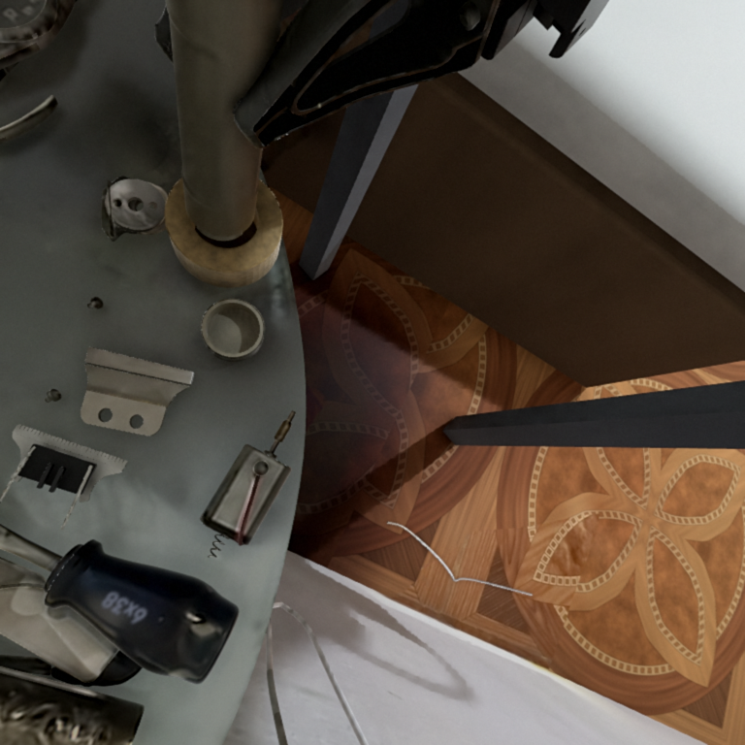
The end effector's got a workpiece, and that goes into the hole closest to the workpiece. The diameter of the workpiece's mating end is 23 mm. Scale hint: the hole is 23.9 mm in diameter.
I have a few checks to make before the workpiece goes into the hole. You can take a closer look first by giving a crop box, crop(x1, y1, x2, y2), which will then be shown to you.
crop(70, 0, 400, 330)
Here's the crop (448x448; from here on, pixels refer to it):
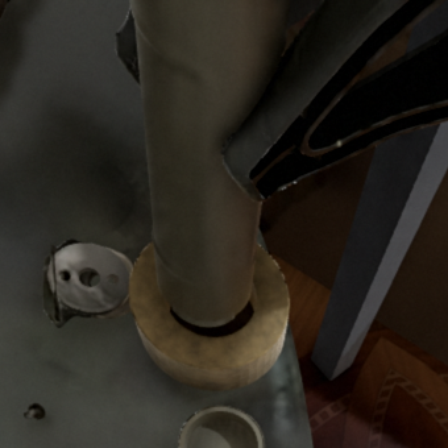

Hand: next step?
Tilt the workpiece's upper end 4° left and 8° toward the camera, pivoting on its lower end. Shift the workpiece 1.7 mm right and 1.4 mm away from the camera. Then slide it straight in.

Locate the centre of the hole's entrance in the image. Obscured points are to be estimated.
[211, 295]

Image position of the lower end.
[204, 296]

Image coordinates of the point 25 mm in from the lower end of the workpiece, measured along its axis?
[206, 232]

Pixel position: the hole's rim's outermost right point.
[256, 295]

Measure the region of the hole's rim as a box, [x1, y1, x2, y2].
[164, 253, 256, 337]

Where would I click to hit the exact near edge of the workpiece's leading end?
[208, 328]

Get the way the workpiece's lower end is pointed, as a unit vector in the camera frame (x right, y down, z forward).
[-0.31, 0.28, 0.91]

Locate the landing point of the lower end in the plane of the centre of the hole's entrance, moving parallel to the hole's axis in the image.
[205, 300]

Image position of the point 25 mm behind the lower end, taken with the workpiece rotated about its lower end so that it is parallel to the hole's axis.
[199, 245]
